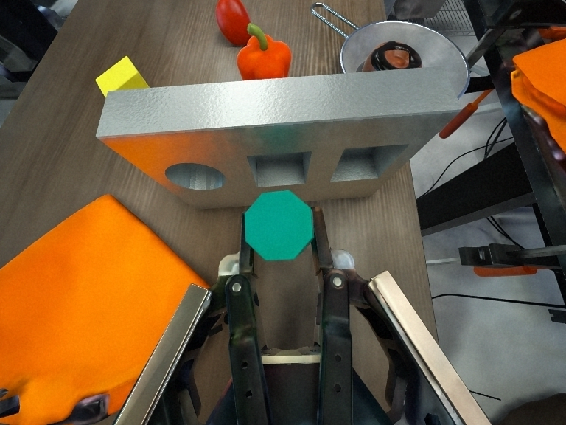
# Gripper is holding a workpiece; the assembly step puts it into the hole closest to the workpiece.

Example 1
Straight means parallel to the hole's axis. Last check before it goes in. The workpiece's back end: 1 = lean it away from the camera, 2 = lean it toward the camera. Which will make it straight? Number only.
2
